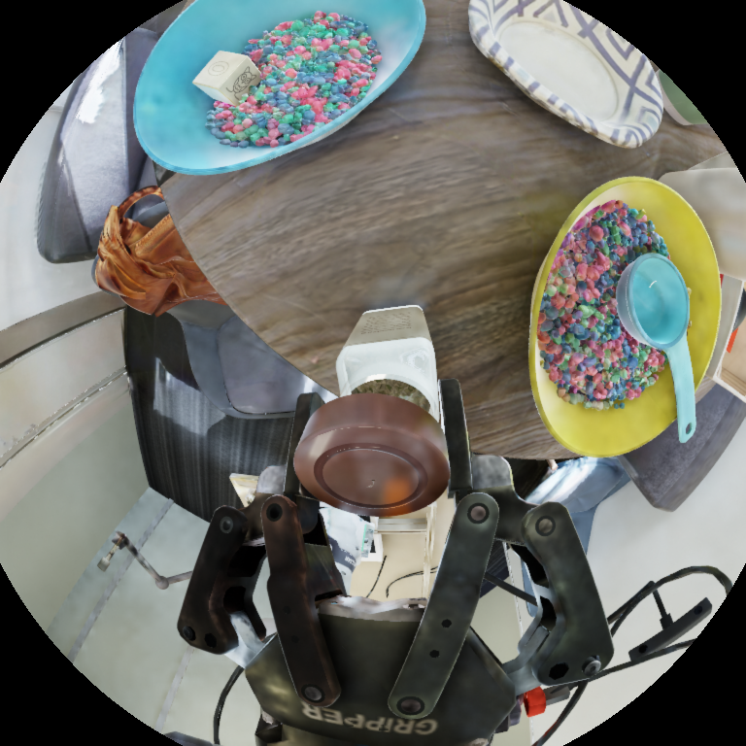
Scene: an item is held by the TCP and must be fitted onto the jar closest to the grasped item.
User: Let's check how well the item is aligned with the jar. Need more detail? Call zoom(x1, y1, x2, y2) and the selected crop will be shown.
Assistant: zoom(220, 300, 480, 560)
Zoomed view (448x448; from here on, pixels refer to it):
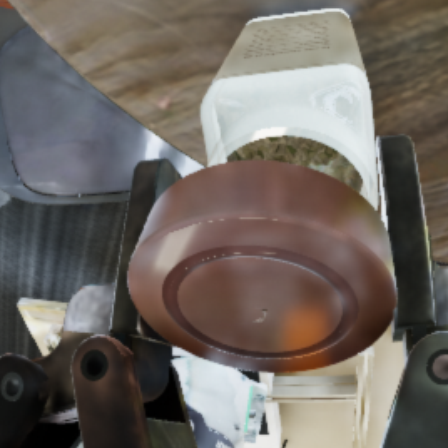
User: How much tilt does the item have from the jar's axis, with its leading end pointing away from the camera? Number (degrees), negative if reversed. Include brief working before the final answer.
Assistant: If it were straight, the item would be seen about 40° from end-on
It's seen about 49° from end-on
Its rear end leans 49 - 40 = 9° further from the camera, so its leading end points nearer to the camera
Answer: -9
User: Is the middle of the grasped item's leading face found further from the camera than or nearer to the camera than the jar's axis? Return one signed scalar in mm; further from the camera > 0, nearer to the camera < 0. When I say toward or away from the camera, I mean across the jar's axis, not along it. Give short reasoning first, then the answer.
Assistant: Leading end at (266, 256), jar at (287, 208)
Gap along the axis ≈ 18.9 mm
Pushed straight on, it lands at (274, 198)
Its miss has a component of 7.9 px nearer to the camera
Scale that way ≈ 3.89 px/mm
Offset = 7.9 / 3.89 = 2.0 mm
Answer: -2.0
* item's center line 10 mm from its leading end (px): (260, 300)
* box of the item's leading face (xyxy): [147, 159, 390, 323]
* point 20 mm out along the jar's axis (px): (280, 270)
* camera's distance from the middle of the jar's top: 10.6 cm
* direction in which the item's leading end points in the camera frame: [0.10, -0.55, 0.83]
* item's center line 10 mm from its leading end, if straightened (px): (260, 294)
